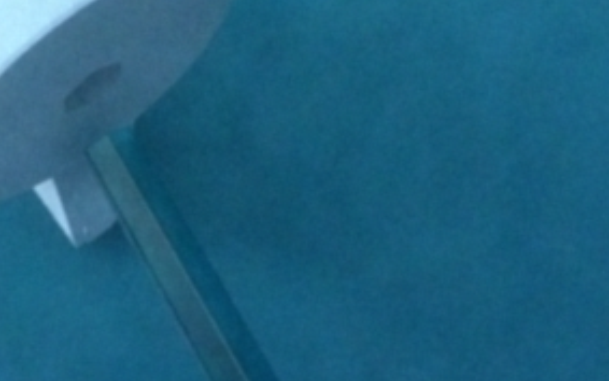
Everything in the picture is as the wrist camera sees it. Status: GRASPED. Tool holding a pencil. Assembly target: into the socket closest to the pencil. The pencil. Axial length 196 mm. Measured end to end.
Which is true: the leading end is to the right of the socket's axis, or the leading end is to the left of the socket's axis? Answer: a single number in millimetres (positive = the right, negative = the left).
-3.1

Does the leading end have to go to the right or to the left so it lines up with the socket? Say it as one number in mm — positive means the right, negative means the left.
3.1

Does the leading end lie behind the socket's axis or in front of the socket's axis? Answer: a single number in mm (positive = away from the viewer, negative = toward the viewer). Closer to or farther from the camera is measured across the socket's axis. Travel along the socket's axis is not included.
7.6

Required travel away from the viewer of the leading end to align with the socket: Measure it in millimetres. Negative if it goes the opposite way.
-7.6

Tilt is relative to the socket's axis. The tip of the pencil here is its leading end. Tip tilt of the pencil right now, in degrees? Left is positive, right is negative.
-7°

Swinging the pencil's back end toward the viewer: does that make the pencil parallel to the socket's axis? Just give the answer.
no

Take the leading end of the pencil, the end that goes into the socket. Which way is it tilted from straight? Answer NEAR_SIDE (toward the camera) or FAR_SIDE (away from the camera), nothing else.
FAR_SIDE

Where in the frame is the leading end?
(107, 142)

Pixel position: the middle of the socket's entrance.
(93, 87)

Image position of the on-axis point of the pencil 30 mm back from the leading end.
(215, 332)

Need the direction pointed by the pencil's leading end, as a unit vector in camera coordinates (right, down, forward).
[-0.50, -0.75, 0.44]

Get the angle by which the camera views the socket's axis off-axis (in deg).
71°

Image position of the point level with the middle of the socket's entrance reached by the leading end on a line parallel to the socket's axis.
(86, 114)

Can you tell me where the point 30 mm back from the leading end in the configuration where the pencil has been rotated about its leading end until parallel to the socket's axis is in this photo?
(240, 316)

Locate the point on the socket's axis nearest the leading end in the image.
(115, 116)
